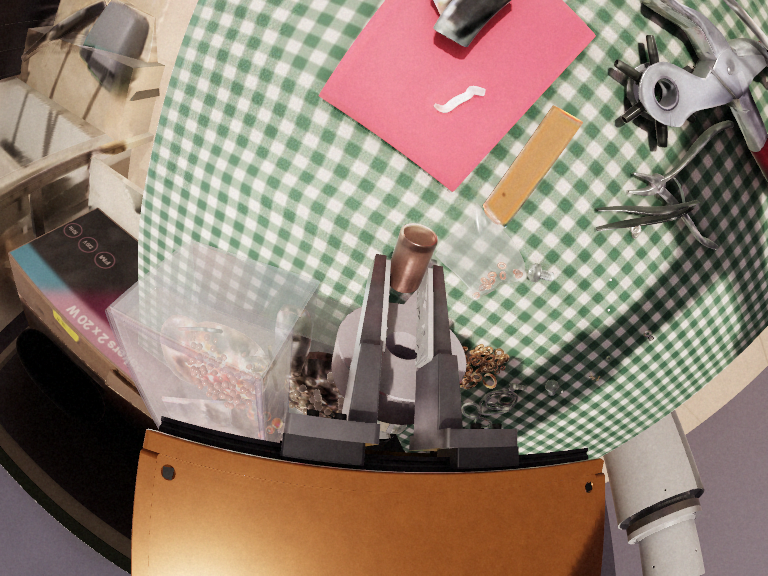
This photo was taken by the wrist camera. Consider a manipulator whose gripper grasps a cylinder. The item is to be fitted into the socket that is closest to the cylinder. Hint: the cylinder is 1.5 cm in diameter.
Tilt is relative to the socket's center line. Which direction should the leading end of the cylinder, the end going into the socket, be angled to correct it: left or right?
right
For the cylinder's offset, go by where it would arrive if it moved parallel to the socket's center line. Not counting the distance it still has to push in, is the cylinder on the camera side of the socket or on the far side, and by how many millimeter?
On the far side, 5 mm.
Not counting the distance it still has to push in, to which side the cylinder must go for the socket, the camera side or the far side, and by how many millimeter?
To the camera side, 5 mm.
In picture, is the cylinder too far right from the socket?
No
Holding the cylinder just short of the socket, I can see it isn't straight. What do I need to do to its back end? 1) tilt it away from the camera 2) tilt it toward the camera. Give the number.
1
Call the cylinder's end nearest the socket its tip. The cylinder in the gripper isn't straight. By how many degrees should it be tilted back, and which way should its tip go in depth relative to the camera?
9°, tip toward the camera
